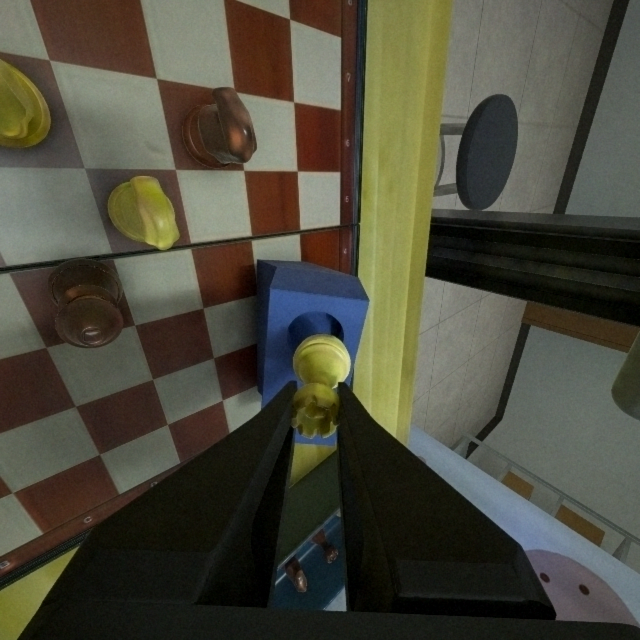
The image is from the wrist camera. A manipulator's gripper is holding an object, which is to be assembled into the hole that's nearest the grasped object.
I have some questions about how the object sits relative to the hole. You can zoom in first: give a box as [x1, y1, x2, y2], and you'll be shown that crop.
[230, 270, 410, 450]
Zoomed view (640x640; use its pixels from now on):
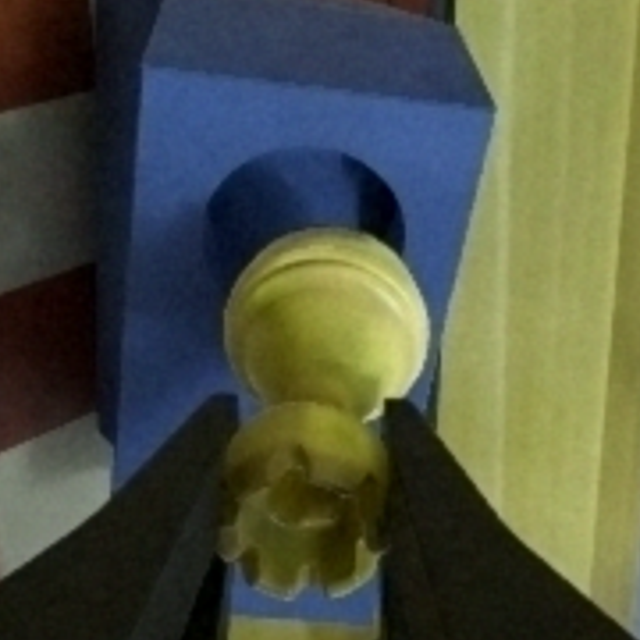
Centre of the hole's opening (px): [303, 239]
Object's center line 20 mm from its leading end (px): [317, 395]
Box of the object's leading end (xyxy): [239, 223, 419, 381]
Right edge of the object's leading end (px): [420, 305]
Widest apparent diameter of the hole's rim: 205 px
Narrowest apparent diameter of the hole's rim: 176 px
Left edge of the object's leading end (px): [239, 305]
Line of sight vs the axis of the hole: 30°
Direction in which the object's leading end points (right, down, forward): [0.07, -0.38, 0.92]
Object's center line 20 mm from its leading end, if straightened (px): [336, 406]
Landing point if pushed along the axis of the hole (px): [325, 256]

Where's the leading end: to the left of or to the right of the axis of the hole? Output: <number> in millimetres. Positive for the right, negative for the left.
3.0

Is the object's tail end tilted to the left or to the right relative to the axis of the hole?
Left

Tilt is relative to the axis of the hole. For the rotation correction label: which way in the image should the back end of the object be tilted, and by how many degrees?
Right, 6°

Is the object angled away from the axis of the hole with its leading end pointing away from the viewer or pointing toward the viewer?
Away

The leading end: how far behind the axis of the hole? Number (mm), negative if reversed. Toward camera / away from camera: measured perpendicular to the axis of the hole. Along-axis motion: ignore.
3.0

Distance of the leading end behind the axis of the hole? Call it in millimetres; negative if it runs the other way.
3.0
